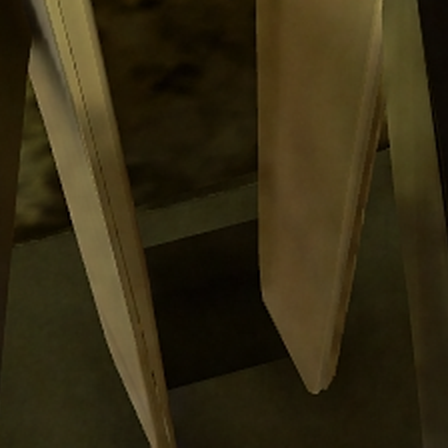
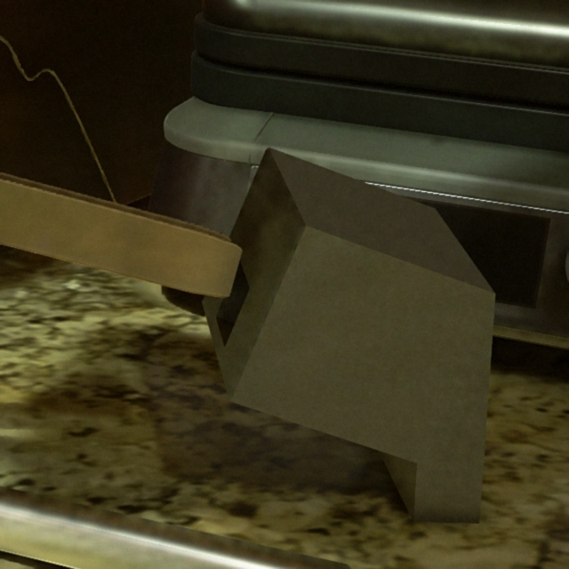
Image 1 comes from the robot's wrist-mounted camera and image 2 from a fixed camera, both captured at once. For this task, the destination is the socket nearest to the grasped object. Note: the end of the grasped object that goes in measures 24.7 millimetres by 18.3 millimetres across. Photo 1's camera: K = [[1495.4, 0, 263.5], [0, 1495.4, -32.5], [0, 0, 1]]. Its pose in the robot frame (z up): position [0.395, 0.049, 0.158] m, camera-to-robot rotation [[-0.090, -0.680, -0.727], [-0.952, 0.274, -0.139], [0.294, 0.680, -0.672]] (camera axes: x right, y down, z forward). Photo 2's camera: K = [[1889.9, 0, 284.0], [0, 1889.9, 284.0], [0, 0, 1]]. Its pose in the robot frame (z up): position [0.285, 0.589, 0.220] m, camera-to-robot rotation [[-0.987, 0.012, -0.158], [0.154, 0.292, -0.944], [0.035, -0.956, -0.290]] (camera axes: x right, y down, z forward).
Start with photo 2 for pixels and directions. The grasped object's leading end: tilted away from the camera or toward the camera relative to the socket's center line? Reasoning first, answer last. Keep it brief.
If it were straight, the grasped object would be seen about 77° from end-on
It's seen about 80° from end-on
Its tail end leans 80 - 77 = 3° away from the camera, so its leading end points toward the camera
Answer: toward
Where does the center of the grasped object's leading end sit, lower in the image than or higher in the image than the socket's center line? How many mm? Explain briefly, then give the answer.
Leading end at [229, 267], socket at [232, 302]
Gap along the axis ≈ 5.4 mm
Pushed straight in, it lands at [246, 273]
Its miss has a component of 32.8 px up in the image
Scale that way ≈ 3.27 px/mm
Offset = 32.8 / 3.27 = 10.0 mm
Answer: higher, 10.0 mm
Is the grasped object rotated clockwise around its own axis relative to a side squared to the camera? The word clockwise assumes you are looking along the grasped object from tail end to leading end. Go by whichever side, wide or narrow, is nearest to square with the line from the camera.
yes
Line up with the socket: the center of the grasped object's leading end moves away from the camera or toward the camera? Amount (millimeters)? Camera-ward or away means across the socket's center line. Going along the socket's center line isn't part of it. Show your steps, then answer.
Leading end at [229, 267], socket at [232, 302]
Gap along the axis ≈ 5.4 mm
Pushed straight in, it lands at [246, 273]
Its miss has a component of 3.5 px toward the camera
Scale that way ≈ 0.74 px/mm
Offset = 3.5 / 0.74 = 4.7 mm
Answer: away, 4.7 mm
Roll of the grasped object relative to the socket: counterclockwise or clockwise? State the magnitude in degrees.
counterclockwise, 11°
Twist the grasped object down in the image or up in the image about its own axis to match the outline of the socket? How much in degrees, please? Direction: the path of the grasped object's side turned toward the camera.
down, 11°
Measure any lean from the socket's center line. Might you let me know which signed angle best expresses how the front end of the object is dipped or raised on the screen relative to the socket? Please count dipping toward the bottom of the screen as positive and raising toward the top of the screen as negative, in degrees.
-4°
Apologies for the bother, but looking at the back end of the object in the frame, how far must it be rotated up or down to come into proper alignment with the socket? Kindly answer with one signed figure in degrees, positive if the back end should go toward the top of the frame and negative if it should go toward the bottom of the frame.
+4°
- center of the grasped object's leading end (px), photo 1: [221, 376]
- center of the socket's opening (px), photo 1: [213, 302]
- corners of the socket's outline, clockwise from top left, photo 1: [106, 258], [284, 211], [323, 347], [138, 398]
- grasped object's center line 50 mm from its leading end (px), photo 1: [213, 262]
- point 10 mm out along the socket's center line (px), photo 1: [212, 287]
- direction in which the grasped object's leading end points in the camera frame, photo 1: [-0.01, 0.48, 0.88]
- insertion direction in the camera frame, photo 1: [-0.02, 0.40, 0.92]
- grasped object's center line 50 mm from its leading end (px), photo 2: [70, 225]
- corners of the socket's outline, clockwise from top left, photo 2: [239, 259], [249, 288], [224, 347], [215, 316]
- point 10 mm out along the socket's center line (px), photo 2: [202, 292]
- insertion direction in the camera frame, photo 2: [0.91, 0.32, 0.25]
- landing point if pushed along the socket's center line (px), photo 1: [221, 382]
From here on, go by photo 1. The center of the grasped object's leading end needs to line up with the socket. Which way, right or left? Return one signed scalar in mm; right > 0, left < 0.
-1.3
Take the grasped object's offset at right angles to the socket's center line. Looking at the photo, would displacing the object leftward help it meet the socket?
Yes
